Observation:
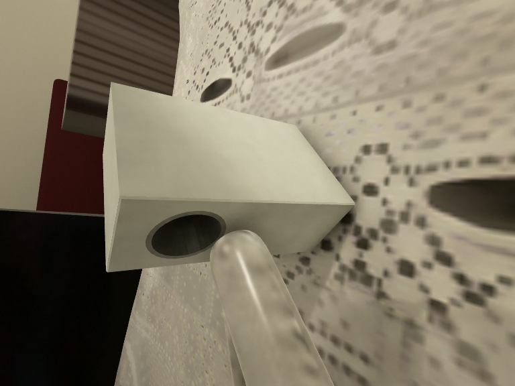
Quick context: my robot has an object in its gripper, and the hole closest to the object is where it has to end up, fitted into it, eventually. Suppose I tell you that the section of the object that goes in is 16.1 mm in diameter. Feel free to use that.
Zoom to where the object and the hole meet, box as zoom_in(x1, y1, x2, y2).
zoom_in(60, 126, 320, 386)
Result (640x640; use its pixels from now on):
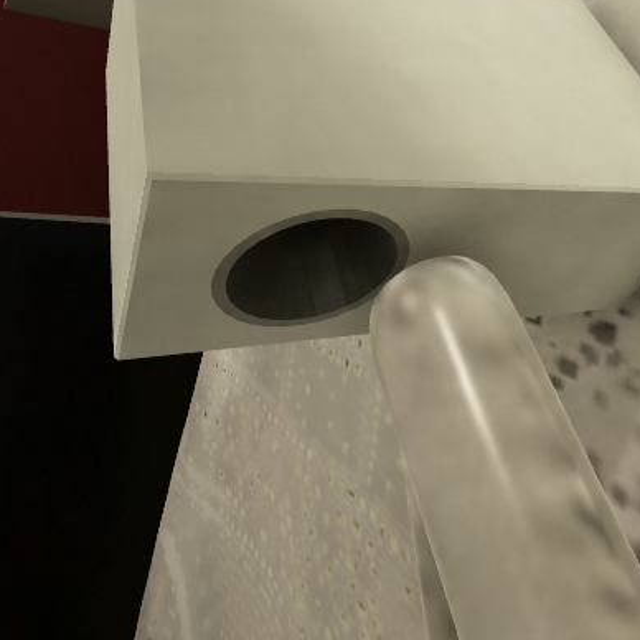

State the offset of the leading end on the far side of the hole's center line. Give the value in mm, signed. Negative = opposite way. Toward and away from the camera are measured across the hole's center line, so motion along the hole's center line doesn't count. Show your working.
Leading end at (425, 283), hole at (315, 272)
Gap along the axis ≈ 3.4 mm
Pushed straight in, it lands at (416, 258)
Its miss has a component of 18.5 px farther from the camera
Scale that way ≈ 4.81 px/mm
Offset = 18.5 / 4.81 = 3.8 mm
=> 3.8

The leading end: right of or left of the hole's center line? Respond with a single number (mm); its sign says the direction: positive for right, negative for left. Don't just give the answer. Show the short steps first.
Leading end at (425, 283), hole at (315, 272)
Gap along the axis ≈ 3.4 mm
Pushed straight in, it lands at (416, 258)
Its miss has a component of 100.2 px right
Scale that way ≈ 9.16 px/mm
Offset = 100.2 / 9.16 = 10.9 mm
=> 10.9

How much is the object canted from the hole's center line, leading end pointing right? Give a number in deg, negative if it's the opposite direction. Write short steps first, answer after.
Leading end at (425, 283)
30 mm back along its center line: (537, 569)
If it were straight, that would be at (530, 571)
The difference has a component of 7.9 px right
At about 11.69 px/mm, that's 7.9 / 11.69 = 0.7 mm
Its rear end leans asin(0.7 / 30) = 1° that way, so its leading end points left
=> -1
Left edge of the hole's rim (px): (229, 300)
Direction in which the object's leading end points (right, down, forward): [-0.38, -0.73, 0.57]
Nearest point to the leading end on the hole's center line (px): (322, 299)
